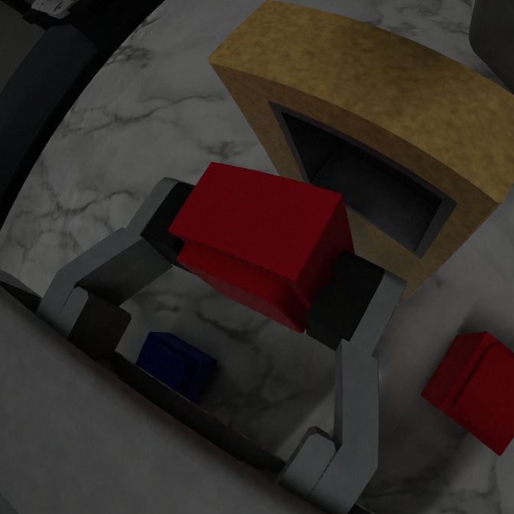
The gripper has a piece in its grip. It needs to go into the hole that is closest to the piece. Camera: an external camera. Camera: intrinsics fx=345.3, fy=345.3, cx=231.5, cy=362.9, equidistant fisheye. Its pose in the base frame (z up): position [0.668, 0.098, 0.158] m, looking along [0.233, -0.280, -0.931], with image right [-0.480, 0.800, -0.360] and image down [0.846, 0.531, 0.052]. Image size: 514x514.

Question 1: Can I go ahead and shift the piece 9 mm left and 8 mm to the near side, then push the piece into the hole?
Not yet. That move goes the wrong way. Swing the piece's tail end 7° left and 12° to the far side, pivoting on its leading end. Turn it 9° clockwise, as seen from its tail end. Shift the piece 9 mm right and 8 mm to the near side. Then push it straight in.

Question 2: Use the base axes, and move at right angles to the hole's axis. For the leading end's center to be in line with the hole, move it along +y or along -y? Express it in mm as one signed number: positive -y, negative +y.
-11

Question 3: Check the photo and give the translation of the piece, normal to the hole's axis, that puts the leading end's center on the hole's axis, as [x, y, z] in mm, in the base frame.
[1.3, 11.1, 4.7]

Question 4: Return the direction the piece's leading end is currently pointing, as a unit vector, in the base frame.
[-0.99, -0.06, -0.15]

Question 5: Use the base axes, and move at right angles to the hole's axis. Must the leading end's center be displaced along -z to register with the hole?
No

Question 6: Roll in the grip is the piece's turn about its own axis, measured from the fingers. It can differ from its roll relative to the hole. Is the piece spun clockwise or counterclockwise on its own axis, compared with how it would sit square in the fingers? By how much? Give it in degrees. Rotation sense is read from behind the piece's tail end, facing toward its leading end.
11° counterclockwise

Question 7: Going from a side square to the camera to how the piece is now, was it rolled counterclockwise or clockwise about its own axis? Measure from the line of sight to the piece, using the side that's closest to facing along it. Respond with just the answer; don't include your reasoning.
Counterclockwise

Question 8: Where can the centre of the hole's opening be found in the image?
[360, 187]

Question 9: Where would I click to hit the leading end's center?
[291, 213]

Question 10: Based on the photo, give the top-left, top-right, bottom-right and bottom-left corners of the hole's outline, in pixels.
[280, 110], [442, 199], [415, 251], [309, 182]

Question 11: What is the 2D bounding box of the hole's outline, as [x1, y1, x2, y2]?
[280, 110, 442, 251]

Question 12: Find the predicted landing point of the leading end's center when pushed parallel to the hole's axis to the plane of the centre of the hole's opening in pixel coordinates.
[321, 172]

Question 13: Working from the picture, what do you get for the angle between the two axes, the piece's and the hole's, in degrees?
13
